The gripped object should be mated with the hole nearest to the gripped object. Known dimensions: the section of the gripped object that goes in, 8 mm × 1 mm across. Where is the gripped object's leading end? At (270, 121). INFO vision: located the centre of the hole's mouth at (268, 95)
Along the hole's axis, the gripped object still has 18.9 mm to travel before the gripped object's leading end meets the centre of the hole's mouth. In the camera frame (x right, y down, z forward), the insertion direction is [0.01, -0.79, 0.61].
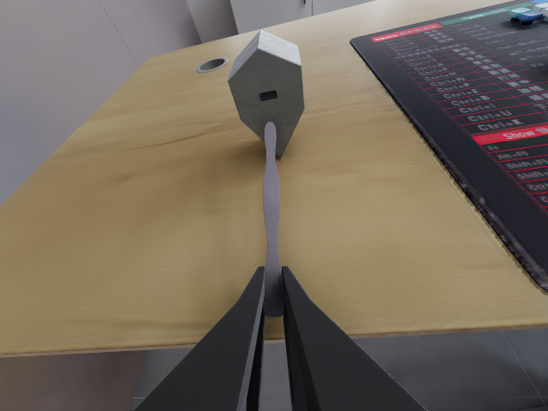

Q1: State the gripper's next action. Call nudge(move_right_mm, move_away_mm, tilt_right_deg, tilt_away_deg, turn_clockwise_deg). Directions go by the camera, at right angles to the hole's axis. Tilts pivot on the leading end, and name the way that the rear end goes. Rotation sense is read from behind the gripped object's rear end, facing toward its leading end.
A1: nudge(-2.1, -8.8, -2, -11, -9)
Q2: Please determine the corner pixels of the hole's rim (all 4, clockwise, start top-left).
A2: (258, 93), (276, 89), (277, 98), (260, 101)
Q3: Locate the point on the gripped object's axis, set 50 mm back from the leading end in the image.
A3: (271, 183)
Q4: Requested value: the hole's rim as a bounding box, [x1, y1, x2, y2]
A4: [258, 89, 277, 101]
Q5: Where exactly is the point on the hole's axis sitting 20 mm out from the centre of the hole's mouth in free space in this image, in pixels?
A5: (267, 110)
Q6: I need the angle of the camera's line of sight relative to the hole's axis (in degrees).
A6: 25 degrees
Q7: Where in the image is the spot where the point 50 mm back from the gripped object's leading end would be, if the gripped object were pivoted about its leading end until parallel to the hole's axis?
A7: (268, 172)
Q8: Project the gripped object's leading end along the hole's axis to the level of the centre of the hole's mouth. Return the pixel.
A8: (270, 108)
